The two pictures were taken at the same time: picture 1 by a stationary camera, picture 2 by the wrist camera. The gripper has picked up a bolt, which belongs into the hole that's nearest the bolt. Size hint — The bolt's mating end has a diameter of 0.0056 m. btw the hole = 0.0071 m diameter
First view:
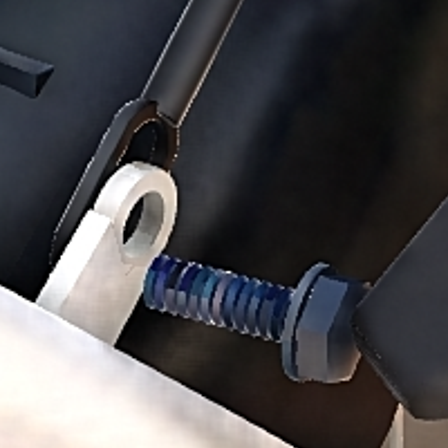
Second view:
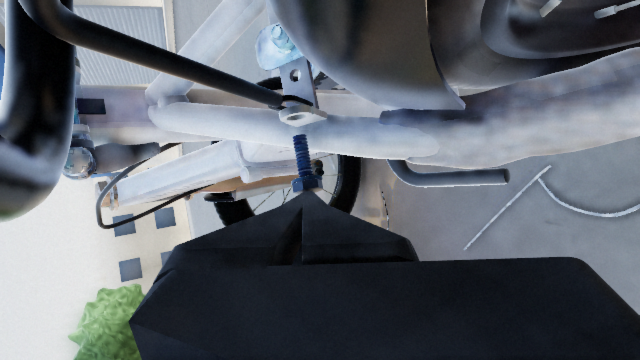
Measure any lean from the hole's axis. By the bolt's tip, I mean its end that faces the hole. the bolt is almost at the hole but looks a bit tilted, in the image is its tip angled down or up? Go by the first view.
its tip is angled down.

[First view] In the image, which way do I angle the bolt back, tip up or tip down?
Tip up

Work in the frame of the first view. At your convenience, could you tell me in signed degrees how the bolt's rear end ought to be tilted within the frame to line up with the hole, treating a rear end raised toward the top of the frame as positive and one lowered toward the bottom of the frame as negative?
-5.6°

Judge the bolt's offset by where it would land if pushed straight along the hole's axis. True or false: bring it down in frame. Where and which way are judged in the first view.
False

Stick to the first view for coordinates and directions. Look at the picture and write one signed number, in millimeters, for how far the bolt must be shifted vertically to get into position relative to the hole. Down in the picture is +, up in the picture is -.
-5 mm

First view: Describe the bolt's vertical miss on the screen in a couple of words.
Too far down

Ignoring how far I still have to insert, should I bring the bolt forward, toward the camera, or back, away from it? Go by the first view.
I should bring it back.

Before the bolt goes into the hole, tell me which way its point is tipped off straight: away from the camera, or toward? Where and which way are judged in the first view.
Toward
